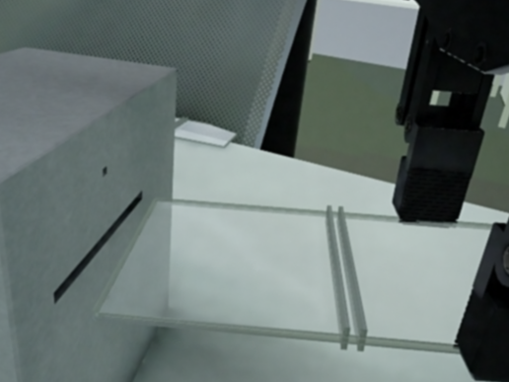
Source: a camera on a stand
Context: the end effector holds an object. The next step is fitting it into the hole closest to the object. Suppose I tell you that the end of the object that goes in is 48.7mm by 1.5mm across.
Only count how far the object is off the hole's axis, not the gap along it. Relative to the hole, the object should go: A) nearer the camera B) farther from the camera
B

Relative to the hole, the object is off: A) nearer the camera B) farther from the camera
A

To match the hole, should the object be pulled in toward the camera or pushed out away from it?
Pushed out

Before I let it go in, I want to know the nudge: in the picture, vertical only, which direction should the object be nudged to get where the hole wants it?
Up

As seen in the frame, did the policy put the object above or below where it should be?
Below

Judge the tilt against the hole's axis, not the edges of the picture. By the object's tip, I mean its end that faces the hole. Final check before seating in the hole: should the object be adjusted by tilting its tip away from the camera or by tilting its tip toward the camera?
It should be adjusted by tilting its tip 2° away from the camera.

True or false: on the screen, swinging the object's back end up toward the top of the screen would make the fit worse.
True

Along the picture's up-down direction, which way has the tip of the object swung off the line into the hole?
Downward
